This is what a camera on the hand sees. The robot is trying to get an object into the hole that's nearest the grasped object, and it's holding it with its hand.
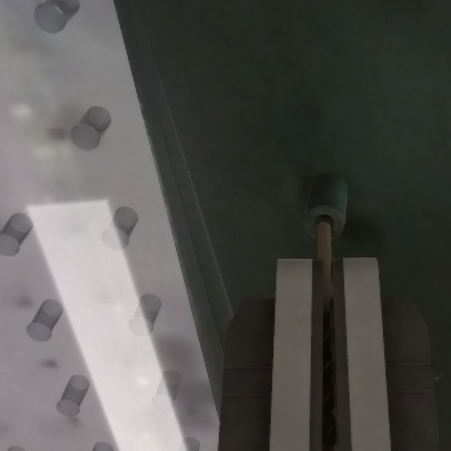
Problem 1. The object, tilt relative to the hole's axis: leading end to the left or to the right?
Left
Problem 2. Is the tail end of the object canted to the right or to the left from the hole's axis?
Right
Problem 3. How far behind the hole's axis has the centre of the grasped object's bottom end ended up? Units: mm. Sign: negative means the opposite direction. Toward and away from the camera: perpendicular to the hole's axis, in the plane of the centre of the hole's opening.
-1.6
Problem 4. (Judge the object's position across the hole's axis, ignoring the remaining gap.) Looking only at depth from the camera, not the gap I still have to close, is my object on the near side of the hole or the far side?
It's on the near side.
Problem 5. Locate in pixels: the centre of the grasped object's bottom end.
(323, 226)
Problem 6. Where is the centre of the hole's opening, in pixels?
(323, 224)
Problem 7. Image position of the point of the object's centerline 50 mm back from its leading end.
(328, 410)
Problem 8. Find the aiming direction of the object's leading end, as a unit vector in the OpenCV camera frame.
[-0.08, -0.57, 0.82]
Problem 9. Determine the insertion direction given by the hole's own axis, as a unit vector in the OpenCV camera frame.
[0.00, -0.56, 0.83]
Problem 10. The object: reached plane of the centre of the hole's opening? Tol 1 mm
No
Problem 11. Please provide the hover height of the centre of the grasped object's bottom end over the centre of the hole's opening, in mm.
3.5 mm
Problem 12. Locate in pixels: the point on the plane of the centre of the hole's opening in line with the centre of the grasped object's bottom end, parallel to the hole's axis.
(325, 217)
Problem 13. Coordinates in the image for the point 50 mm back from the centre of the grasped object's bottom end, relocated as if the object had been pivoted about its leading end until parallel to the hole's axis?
(300, 408)
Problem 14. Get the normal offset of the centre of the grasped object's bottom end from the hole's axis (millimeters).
1.6 mm
